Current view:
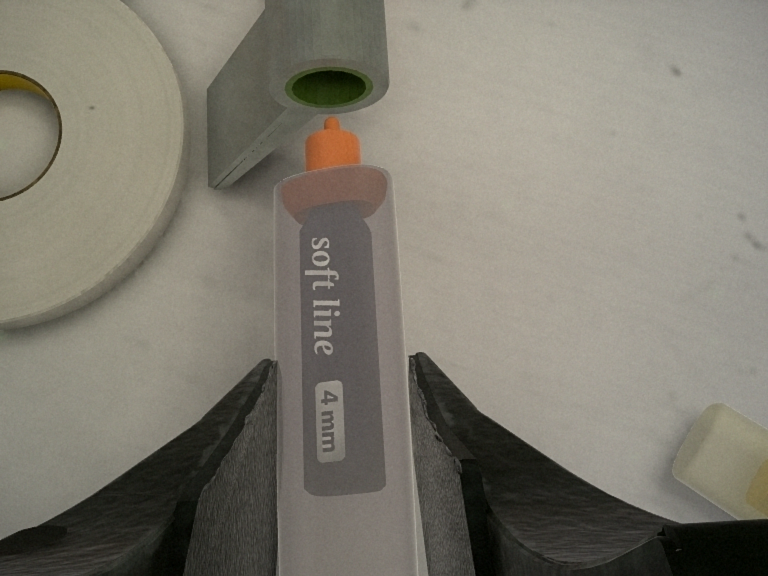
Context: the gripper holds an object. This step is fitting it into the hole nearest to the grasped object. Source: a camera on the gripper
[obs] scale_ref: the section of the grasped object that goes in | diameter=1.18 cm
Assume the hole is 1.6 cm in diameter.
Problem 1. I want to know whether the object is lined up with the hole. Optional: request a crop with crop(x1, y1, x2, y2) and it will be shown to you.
crop(210, 30, 510, 330)
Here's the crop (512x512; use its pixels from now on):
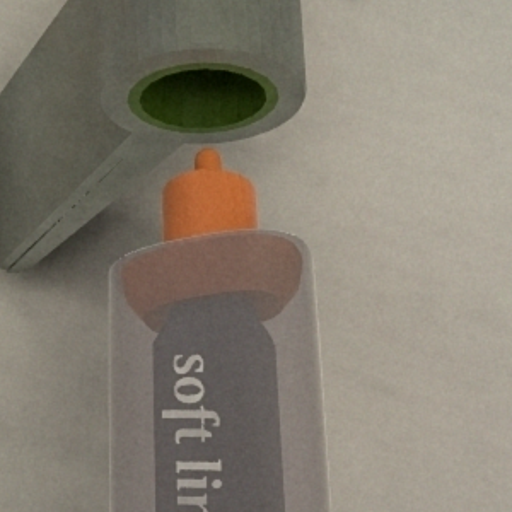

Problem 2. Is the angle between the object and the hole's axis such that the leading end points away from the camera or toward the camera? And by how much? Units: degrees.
away, 11 degrees

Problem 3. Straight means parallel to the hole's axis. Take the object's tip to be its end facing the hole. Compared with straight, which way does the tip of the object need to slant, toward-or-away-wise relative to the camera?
Toward the camera

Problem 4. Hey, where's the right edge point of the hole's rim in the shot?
(266, 97)

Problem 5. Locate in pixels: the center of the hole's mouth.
(203, 99)

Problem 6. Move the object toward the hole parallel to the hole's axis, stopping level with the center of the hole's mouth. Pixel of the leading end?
(205, 101)

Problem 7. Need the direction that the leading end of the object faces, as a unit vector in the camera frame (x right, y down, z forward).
[-0.06, -0.92, 0.39]

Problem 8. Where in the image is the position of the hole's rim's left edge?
(139, 102)

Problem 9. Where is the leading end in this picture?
(207, 150)

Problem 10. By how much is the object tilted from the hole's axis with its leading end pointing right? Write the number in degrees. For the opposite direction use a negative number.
+1

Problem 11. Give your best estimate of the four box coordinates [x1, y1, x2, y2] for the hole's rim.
[140, 69, 265, 128]

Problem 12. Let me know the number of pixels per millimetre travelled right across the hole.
7.9
